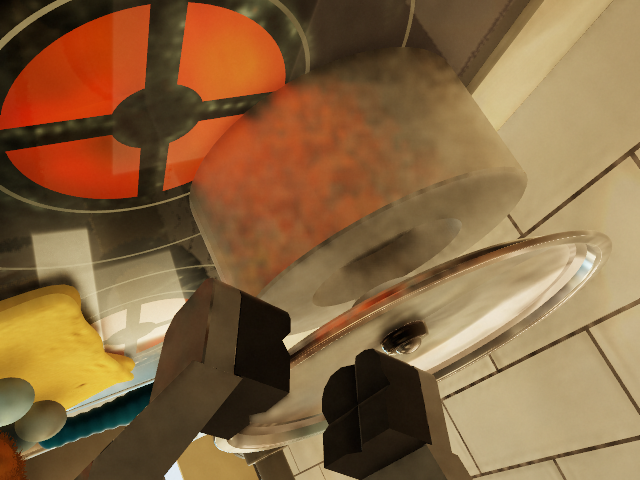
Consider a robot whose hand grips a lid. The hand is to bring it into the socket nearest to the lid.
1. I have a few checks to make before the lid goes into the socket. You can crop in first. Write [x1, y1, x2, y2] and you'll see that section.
[170, 160, 480, 470]
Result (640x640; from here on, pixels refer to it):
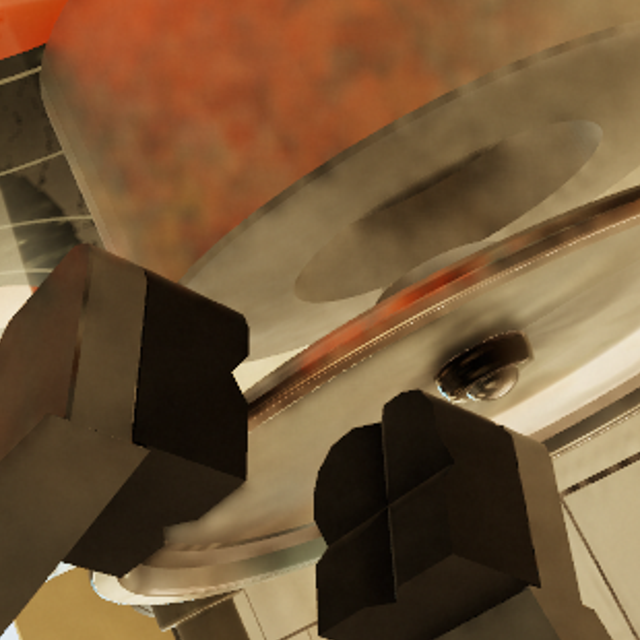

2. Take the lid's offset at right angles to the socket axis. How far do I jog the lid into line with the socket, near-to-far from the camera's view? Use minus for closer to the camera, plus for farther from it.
+2.5 mm

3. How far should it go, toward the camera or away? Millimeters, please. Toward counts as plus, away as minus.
-2.5 mm

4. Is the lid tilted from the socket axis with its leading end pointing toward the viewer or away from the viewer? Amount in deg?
6.7° away

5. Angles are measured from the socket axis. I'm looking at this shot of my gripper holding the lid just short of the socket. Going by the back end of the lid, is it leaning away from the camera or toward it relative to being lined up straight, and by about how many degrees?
Toward the camera, 6.7°

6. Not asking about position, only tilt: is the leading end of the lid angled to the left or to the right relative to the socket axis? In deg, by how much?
0.4° right

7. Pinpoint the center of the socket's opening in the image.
(448,217)

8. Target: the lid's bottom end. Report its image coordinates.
(439,281)

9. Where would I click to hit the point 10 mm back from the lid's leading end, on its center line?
(479,357)

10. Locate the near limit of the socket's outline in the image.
(428,174)

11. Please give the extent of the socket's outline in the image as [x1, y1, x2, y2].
[294, 120, 601, 302]

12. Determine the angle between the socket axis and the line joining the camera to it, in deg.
76.2

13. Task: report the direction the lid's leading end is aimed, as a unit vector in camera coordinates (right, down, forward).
[-0.40, -0.80, 0.44]

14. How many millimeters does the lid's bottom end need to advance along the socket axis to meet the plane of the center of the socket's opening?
6.8 mm

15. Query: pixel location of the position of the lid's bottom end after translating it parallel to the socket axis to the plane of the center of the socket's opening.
(412,231)

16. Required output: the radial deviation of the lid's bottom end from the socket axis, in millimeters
5.2
